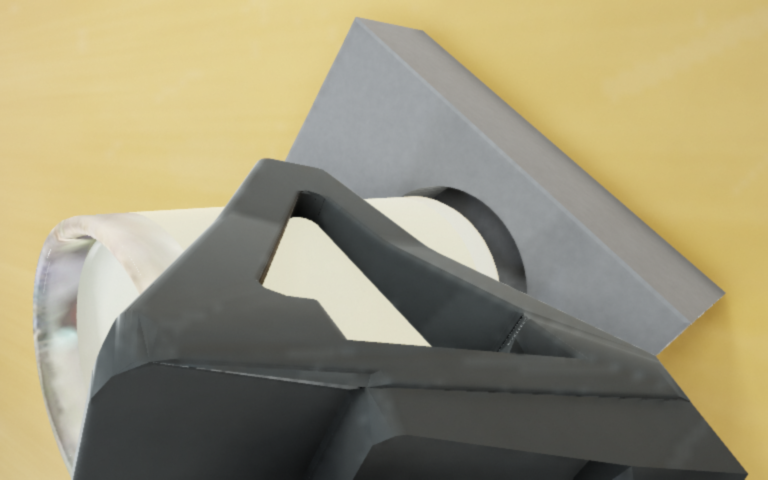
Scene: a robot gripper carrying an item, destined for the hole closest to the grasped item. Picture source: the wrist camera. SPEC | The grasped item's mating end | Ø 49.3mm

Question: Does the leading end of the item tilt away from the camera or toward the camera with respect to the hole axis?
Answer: Toward
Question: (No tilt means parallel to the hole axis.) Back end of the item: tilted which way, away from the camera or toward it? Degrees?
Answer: Away from the camera, 3°
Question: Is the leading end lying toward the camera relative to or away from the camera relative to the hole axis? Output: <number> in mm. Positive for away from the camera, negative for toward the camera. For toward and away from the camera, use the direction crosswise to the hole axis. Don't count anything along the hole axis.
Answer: 2.8
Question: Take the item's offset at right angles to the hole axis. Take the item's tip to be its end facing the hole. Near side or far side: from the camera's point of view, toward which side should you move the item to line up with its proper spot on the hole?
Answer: Near side
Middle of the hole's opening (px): [439, 281]
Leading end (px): [426, 286]
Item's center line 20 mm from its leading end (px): [374, 301]
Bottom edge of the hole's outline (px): [469, 374]
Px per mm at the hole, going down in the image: 3.8
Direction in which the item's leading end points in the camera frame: [0.67, -0.13, 0.73]
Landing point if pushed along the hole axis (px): [431, 284]
